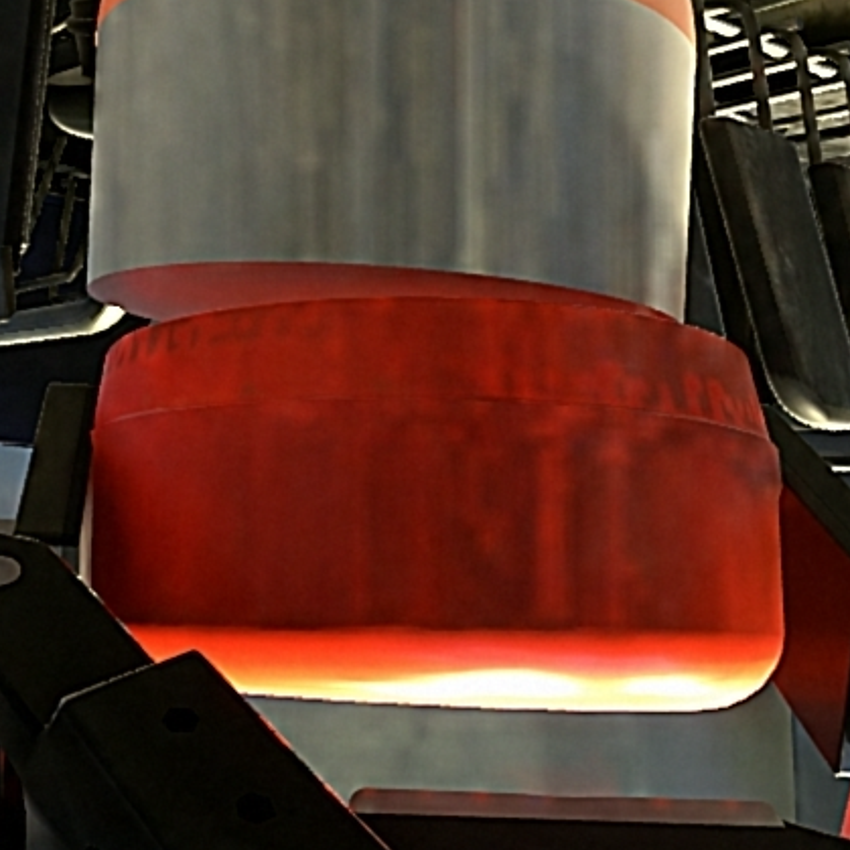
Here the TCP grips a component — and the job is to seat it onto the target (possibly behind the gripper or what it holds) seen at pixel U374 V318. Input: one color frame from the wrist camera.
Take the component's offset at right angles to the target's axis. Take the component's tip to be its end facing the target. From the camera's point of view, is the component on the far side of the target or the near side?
The far side
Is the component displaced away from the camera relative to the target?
Yes
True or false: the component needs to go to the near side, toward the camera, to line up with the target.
True
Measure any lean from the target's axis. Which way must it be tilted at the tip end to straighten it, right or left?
right
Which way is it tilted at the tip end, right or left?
left
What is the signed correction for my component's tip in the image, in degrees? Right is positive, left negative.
3°
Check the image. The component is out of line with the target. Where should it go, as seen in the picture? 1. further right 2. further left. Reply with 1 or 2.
2
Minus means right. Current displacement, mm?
-4.9 mm
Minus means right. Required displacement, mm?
4.9 mm
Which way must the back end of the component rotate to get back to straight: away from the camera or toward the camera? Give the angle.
Away from the camera, 4°
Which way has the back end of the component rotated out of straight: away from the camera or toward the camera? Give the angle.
Toward the camera, 4°
